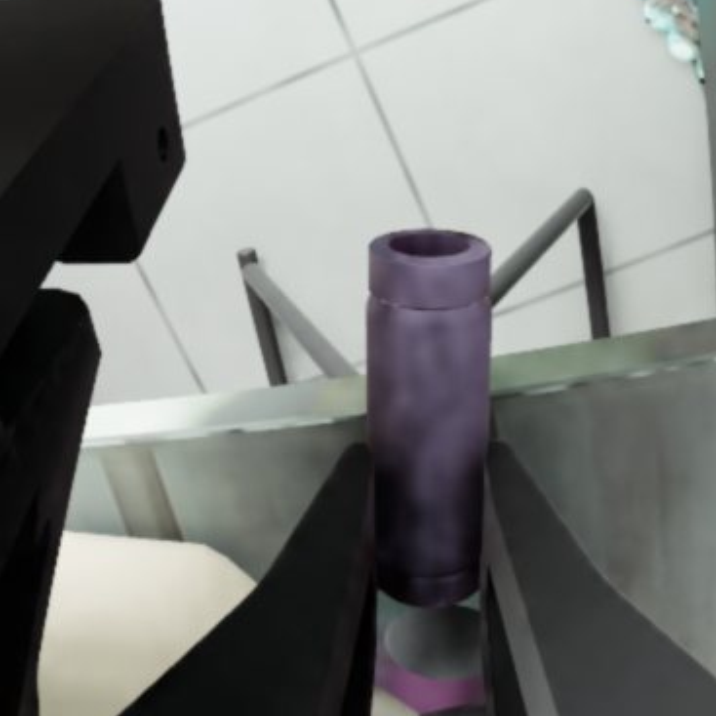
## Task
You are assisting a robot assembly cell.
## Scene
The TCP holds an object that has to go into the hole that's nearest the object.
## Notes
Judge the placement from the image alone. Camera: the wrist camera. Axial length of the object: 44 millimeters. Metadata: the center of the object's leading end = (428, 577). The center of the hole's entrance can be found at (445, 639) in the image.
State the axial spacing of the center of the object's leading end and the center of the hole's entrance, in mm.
6.1 mm

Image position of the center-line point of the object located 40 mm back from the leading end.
(429, 279)

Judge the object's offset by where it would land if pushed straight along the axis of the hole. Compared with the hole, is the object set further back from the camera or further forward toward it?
Further back

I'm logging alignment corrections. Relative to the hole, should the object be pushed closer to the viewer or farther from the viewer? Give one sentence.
It should be pushed closer to the viewer.

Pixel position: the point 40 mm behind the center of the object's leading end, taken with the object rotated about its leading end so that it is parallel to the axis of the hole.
(431, 281)

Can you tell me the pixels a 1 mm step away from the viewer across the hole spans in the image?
5.3

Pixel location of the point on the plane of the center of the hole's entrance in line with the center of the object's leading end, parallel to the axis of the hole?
(427, 613)

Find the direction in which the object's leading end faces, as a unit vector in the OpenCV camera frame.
[0.02, 0.97, 0.25]

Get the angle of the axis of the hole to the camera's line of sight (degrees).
47.2°

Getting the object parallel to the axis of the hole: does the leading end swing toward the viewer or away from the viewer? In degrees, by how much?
away, 0.6°

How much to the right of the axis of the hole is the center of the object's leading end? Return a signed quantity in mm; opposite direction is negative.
-2.3

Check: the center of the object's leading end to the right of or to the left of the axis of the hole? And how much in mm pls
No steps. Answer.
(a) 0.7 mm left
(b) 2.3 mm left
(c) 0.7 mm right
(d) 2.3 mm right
b
